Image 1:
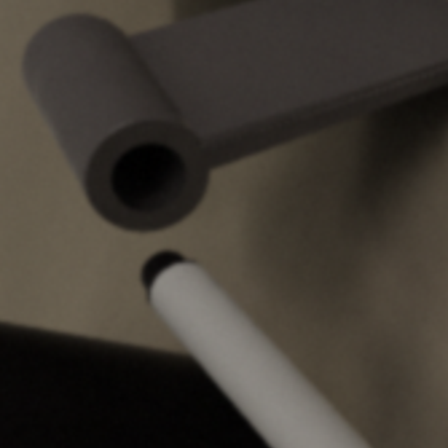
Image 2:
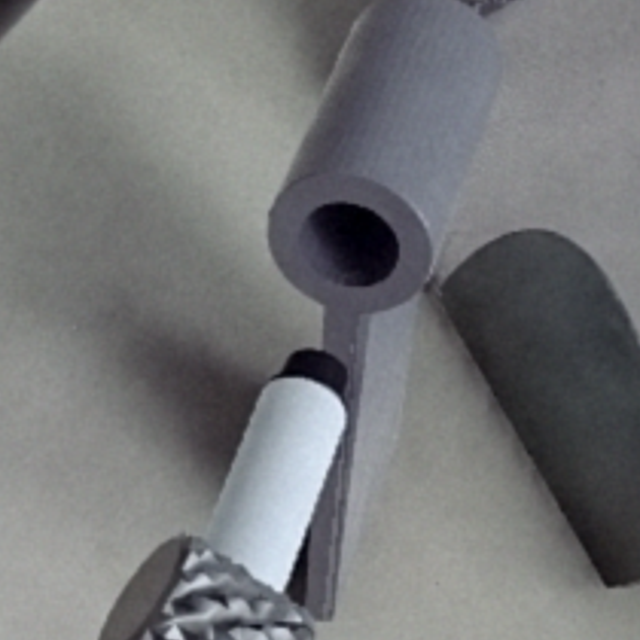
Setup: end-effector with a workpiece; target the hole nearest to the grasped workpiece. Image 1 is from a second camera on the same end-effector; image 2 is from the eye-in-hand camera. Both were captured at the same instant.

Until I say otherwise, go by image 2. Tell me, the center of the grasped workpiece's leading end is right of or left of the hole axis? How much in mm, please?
right, 2 mm
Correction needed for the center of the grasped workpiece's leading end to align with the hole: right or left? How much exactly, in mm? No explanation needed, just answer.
left, 2 mm
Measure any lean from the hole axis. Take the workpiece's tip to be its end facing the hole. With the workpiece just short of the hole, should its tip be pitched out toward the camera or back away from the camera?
Back away from the camera
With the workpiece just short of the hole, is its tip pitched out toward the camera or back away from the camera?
Out toward the camera
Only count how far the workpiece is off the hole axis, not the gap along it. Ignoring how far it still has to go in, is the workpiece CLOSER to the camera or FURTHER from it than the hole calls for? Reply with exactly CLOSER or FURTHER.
CLOSER
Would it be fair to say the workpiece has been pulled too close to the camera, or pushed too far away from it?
pulled
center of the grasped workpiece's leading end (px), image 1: [163, 271]
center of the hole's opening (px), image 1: [149, 177]
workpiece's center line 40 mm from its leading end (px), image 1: [302, 428]
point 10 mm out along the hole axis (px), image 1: [168, 209]
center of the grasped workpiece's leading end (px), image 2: [317, 370]
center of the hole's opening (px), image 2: [348, 245]
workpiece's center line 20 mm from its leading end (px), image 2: [262, 513]
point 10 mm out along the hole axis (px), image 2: [327, 297]
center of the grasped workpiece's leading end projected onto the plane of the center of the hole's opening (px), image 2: [382, 207]
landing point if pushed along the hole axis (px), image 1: [104, 171]
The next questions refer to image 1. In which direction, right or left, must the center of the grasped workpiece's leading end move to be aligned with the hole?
right
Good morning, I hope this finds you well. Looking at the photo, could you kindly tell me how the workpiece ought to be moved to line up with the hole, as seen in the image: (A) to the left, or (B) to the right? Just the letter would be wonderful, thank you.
B
